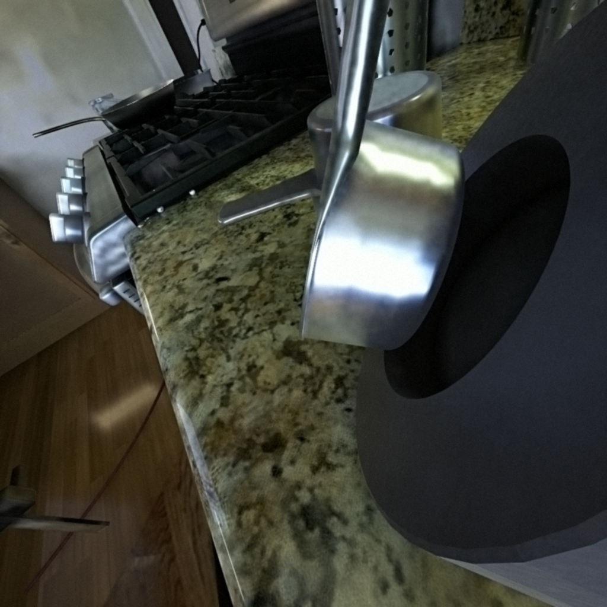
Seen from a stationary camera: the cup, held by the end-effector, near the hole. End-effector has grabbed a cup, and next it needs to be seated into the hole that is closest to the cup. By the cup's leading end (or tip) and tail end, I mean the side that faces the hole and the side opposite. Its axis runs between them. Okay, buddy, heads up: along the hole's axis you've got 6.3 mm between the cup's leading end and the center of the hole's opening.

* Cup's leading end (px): [413, 255]
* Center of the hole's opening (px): [441, 275]
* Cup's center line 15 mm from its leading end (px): [360, 244]
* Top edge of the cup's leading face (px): [446, 149]
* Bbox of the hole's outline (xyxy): [383, 134, 569, 398]
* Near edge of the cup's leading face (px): [452, 268]
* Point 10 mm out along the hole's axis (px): [403, 260]
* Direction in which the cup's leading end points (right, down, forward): [0.97, 0.22, -0.07]
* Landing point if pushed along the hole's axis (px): [434, 264]

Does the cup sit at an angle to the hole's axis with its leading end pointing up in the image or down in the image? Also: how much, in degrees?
9° up

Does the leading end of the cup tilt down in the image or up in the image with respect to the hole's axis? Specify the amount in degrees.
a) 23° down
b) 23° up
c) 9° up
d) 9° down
c

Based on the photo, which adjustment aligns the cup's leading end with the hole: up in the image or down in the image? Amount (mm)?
2.1 mm down

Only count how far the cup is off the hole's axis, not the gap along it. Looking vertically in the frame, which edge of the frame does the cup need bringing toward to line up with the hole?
The bottom edge

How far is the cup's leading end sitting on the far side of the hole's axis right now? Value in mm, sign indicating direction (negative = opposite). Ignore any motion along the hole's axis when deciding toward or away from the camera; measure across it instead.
8.2

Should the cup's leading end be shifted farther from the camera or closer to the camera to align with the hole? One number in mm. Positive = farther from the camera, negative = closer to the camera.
-8.2
